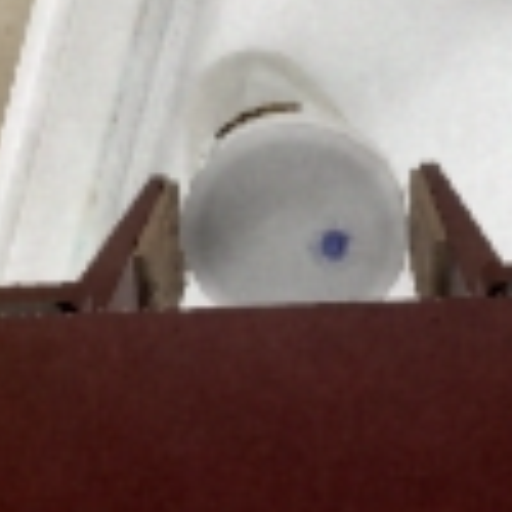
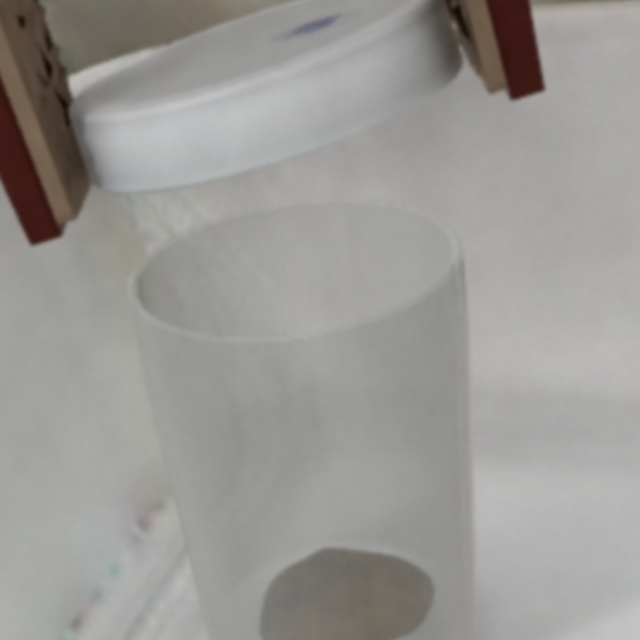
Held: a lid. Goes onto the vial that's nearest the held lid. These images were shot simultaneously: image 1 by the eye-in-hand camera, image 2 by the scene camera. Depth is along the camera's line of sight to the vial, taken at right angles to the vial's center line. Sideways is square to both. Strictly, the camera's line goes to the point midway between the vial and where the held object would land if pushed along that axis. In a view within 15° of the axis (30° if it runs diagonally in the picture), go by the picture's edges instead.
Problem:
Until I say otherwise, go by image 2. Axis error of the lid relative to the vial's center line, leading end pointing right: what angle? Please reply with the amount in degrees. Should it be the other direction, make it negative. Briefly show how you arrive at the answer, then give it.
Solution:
Leading end at (274, 119)
10 mm back along its center line: (247, 34)
If it were straight, that would be at (262, 32)
The difference has a component of 15.1 px left
At about 9.12 px/mm, that's 15.1 / 9.12 = 1.7 mm
Its rear end leans asin(1.7 / 10) = 10° that way, so its leading end points right
Answer: 10

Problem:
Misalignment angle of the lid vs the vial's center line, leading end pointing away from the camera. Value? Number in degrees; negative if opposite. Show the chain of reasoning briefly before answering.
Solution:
Leading end at (274, 119)
10 mm back along its center line: (247, 34)
If it were straight, that would be at (262, 32)
The difference has a component of 2.7 px farther from the camera
At about 2.44 px/mm, that's 2.7 / 2.44 = 1.1 mm
Its rear end leans asin(1.1 / 10) = 6° that way, so its leading end points closer to the camera
Answer: -6

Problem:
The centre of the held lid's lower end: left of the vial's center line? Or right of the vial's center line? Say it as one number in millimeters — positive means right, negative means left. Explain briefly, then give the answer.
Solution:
Leading end at (274, 119), vial at (292, 261)
Gap along the axis ≈ 17.5 mm
Pushed straight on, it lands at (293, 261)
Its miss has a component of 1.1 px right
Scale that way ≈ 8.52 px/mm
Offset = 1.1 / 8.52 = 0.1 mm
Answer: 0.1
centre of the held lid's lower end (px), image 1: (295, 219)
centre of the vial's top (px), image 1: (281, 187)
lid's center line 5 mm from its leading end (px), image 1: (294, 227)
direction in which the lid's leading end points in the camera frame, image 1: [0.06, -0.25, 0.97]
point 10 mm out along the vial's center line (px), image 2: (281, 182)
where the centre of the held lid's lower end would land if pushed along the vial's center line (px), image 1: (282, 187)
